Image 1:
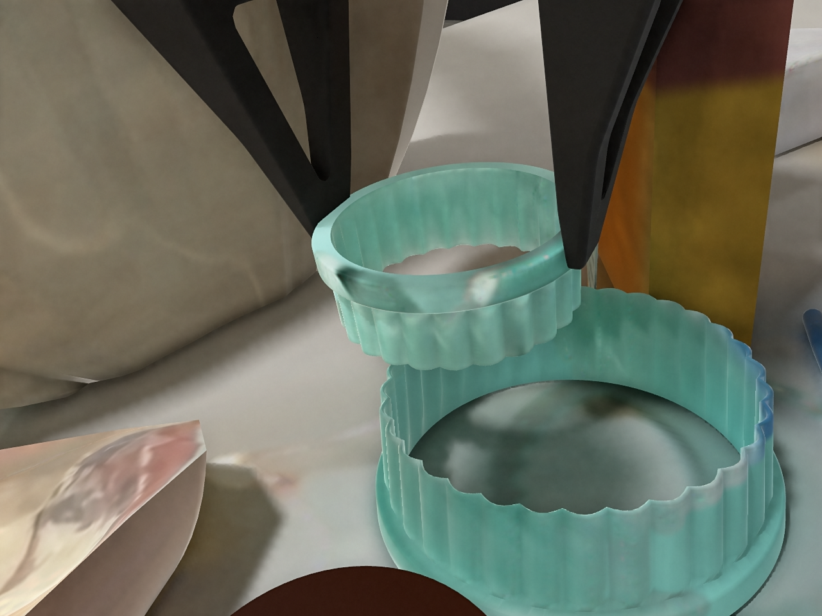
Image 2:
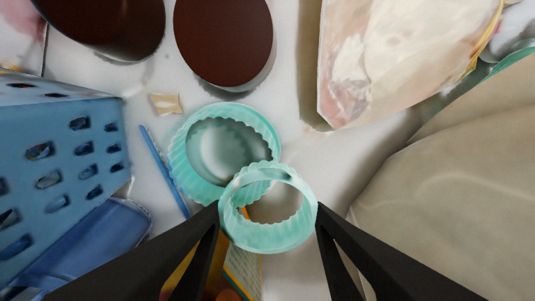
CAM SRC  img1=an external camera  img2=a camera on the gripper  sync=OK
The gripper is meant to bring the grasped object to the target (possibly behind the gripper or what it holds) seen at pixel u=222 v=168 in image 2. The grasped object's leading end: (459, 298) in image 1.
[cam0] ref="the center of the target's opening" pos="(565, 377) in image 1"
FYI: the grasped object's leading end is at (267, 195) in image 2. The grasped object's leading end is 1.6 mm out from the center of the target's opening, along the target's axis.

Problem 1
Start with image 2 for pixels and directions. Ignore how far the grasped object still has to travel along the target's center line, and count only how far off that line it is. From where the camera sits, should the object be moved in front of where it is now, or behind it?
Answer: in front
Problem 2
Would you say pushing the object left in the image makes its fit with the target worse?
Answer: No
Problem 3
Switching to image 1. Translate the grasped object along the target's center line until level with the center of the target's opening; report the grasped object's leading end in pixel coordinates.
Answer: (460, 304)
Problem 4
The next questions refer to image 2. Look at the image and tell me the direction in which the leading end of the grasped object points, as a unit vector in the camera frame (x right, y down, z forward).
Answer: [-0.01, -0.37, 0.93]
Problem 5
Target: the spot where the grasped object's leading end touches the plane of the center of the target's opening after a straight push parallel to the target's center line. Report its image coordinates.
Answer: (267, 194)
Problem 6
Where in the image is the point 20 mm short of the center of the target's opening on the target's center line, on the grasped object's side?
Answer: (214, 183)
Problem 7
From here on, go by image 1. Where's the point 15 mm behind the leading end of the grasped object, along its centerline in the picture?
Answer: (453, 247)
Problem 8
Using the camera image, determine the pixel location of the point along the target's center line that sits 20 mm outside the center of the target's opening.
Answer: (562, 299)
